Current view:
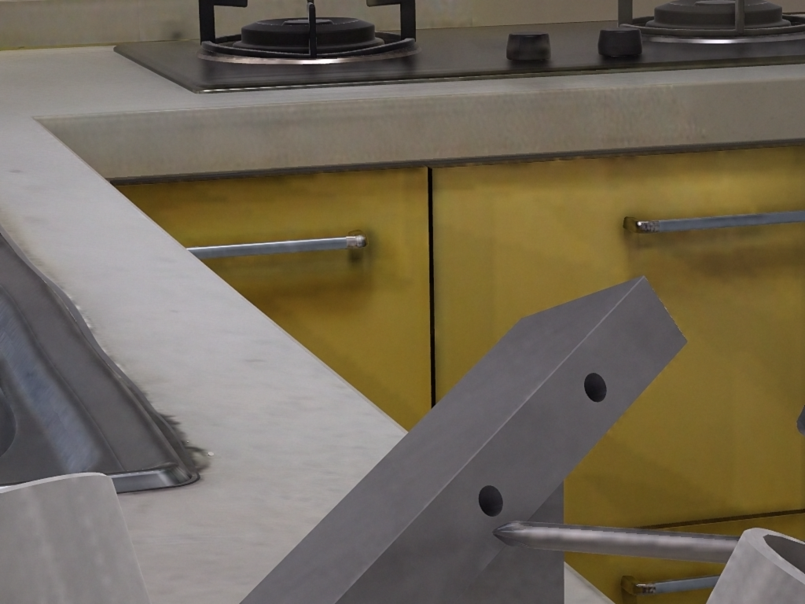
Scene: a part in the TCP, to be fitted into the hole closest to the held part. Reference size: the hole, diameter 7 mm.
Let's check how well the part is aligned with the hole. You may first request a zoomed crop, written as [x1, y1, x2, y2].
[430, 424, 610, 604]
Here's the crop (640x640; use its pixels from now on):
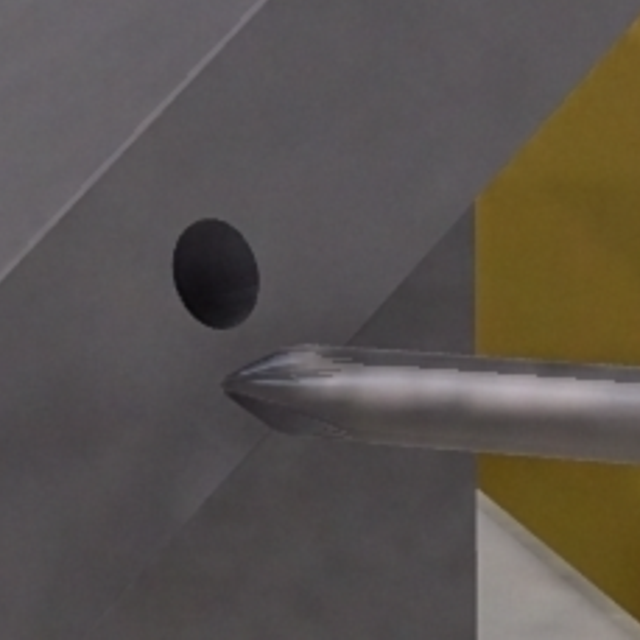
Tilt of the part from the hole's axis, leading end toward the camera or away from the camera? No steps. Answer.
toward
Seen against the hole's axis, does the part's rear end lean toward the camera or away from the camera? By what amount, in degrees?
4.3° away
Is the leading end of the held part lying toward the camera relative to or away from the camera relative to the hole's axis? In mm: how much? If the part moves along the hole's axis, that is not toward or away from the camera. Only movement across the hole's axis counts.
4 mm toward
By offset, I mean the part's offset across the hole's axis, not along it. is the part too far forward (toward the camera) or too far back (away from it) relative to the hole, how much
too far forward, 4 mm
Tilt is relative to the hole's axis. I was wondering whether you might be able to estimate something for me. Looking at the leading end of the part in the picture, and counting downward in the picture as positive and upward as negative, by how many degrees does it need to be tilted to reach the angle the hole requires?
+12.8°
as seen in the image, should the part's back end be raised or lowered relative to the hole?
it should be raised.
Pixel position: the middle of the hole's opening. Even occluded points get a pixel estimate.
[216, 274]
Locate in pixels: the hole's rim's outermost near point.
[174, 284]
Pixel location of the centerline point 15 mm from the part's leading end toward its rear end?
[406, 397]
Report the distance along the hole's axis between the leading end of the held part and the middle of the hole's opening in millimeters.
3 mm
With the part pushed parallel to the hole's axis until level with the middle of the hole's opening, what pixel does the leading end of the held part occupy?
[198, 391]
